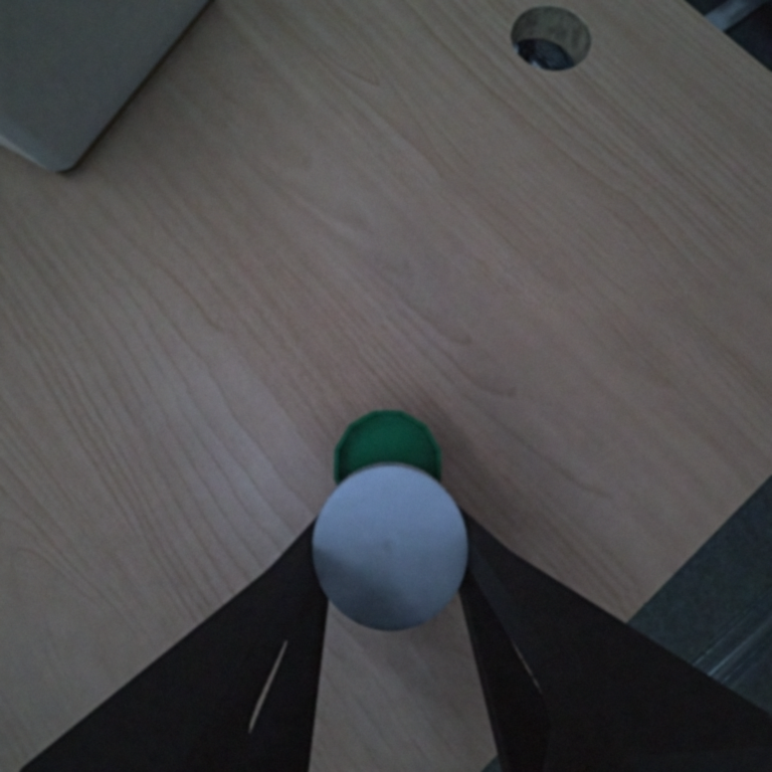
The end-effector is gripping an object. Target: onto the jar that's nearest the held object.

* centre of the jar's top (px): (387, 464)
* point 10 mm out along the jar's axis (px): (387, 466)
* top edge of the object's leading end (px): (389, 462)
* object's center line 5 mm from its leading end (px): (390, 540)
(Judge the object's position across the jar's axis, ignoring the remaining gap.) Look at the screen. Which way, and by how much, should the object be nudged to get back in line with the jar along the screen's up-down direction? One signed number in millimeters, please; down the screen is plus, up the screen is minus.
-19 mm
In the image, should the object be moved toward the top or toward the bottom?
Top
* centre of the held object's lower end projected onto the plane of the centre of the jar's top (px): (389, 528)
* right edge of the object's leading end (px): (461, 535)
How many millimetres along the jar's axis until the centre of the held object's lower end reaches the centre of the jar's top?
Can't tell exactly from nearly end-on: about 4 to 16 mm. A look from the side would help.
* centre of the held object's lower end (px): (389, 535)
